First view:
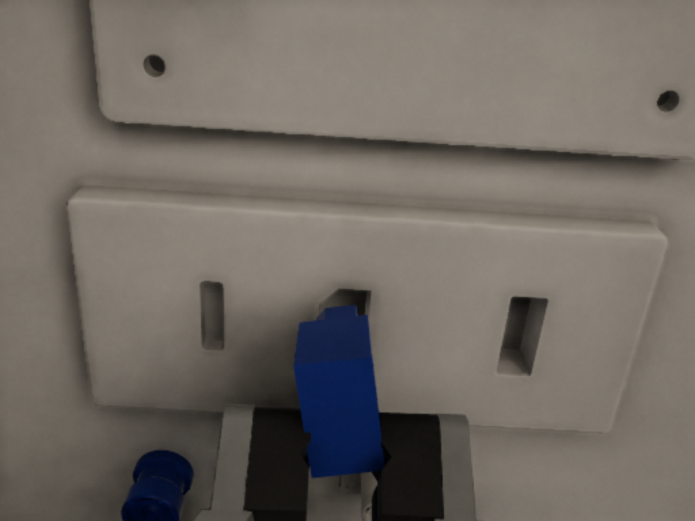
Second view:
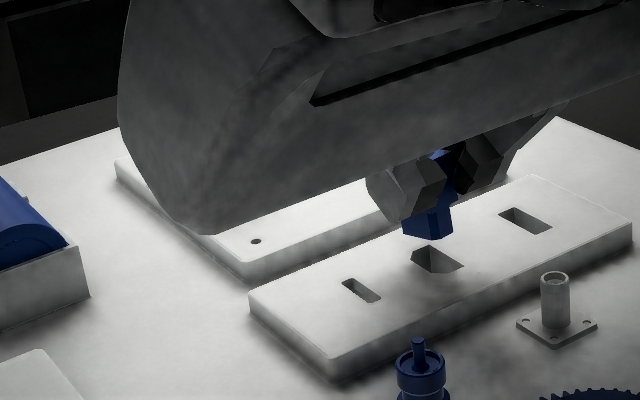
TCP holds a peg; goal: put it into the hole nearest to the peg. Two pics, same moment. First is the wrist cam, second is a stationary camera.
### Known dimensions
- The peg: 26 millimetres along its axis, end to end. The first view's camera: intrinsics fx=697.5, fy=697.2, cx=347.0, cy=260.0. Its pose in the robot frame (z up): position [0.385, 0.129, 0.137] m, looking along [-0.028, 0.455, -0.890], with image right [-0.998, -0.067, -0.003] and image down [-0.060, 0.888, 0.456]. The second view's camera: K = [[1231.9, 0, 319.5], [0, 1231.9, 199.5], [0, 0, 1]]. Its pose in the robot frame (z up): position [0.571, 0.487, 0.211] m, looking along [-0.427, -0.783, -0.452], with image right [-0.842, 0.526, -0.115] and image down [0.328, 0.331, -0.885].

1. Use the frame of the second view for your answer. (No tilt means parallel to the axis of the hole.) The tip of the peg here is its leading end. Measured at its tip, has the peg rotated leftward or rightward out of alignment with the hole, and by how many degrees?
Rightward, 4.1°
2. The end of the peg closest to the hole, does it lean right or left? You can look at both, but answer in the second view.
It leans right.
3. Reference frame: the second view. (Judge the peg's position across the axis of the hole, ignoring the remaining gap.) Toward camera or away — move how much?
1.4 mm toward the camera.
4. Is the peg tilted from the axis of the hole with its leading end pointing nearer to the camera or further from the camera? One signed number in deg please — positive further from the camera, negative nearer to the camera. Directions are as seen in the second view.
-6.7
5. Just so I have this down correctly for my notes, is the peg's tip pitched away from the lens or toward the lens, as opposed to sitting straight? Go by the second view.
Toward
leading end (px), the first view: (340, 345)
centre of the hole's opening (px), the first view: (343, 328)
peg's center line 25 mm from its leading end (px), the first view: (340, 414)
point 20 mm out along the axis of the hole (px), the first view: (342, 388)
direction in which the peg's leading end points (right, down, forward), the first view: [-0.01, -0.33, 0.94]
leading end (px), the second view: (425, 232)
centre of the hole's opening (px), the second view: (433, 260)
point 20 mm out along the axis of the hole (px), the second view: (428, 204)
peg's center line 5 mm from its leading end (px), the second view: (423, 217)
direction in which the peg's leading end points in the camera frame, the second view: [0.18, 0.92, 0.34]
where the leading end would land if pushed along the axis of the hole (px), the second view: (428, 258)
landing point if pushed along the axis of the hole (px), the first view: (340, 319)
